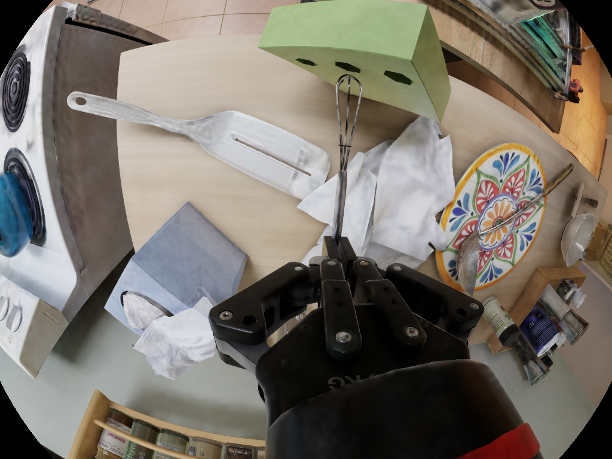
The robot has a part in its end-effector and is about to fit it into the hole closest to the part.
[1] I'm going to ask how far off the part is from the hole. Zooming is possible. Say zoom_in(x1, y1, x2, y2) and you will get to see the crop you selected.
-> zoom_in(250, 30, 410, 190)
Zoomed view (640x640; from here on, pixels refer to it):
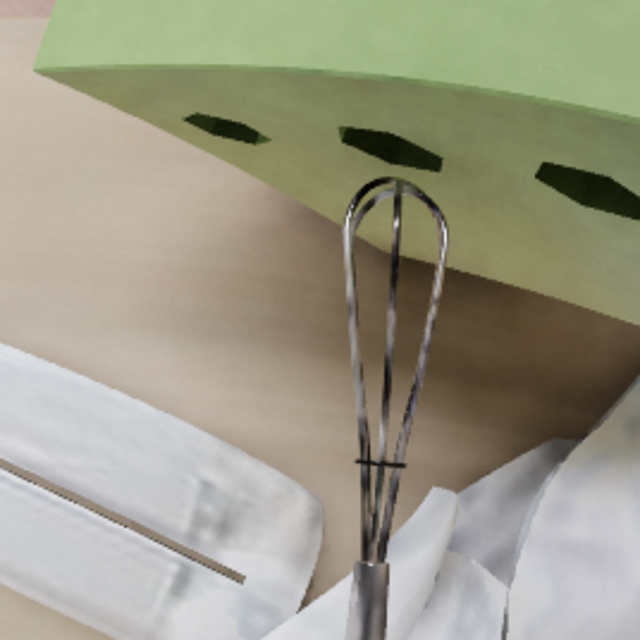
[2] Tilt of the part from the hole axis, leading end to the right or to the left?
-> Left
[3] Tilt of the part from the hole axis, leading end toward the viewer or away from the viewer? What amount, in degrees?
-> 4.4° away
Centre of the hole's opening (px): (390, 149)
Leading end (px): (399, 177)
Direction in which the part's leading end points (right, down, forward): [0.06, -0.93, -0.36]
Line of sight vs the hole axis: 74.9°
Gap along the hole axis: 5 mm
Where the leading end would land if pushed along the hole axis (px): (408, 151)
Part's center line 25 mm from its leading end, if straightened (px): (352, 316)
